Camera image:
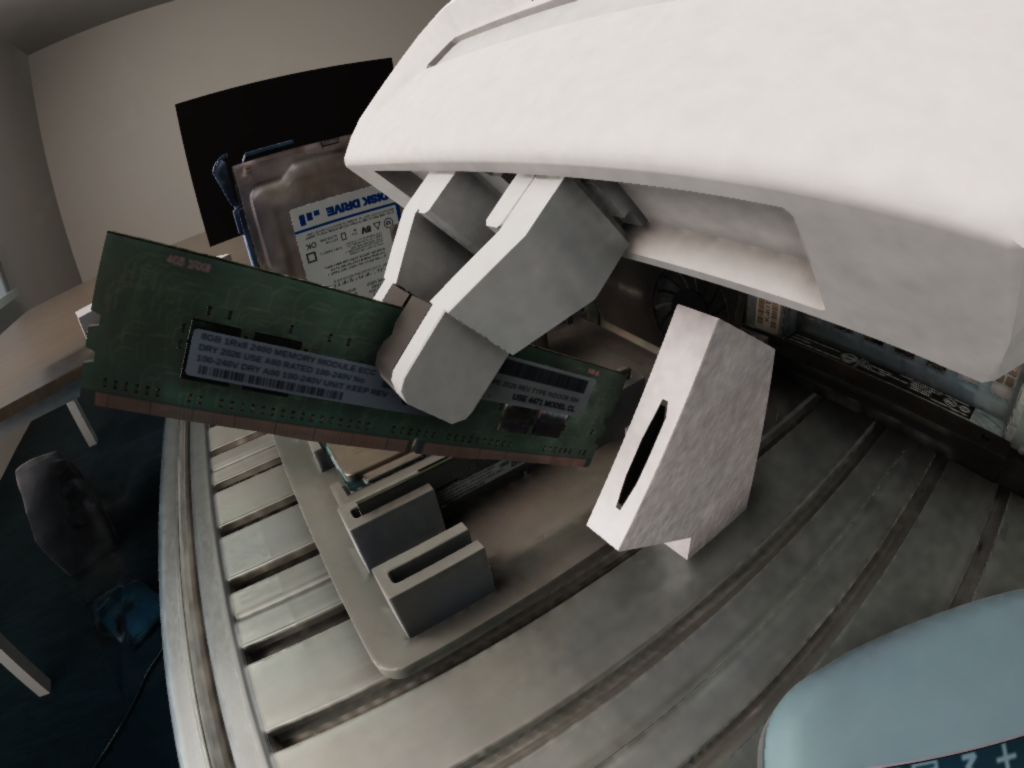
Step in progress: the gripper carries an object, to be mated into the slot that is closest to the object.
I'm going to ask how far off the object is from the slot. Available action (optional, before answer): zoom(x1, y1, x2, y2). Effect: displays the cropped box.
zoom(230, 220, 720, 710)
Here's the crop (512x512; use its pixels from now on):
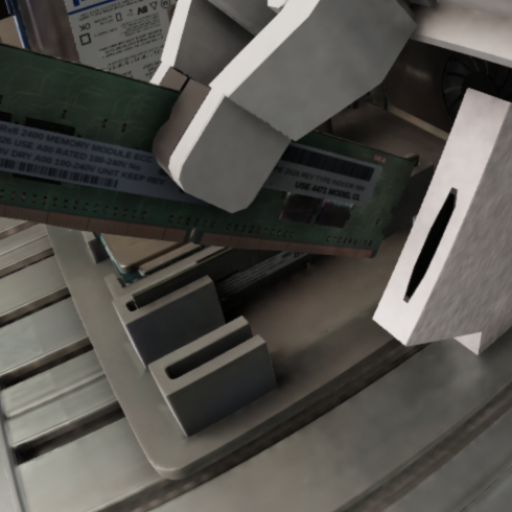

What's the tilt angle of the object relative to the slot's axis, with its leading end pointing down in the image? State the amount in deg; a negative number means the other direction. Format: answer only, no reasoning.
2

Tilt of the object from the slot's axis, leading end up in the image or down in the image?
down

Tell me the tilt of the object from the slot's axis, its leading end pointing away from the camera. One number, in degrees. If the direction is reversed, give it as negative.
1
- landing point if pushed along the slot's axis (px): [395, 210]

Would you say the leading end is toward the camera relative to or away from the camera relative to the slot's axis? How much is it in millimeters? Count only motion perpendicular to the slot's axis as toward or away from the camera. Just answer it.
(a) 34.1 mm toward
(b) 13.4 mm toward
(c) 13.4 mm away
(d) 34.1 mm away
c

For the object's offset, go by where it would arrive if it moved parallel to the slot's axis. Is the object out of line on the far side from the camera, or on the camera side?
On the far side from the camera, 13.4 mm.
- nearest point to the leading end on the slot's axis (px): [428, 246]
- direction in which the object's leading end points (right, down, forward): [0.75, 0.17, 0.64]
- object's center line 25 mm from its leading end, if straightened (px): [331, 202]
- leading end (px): [393, 210]
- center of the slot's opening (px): [430, 246]
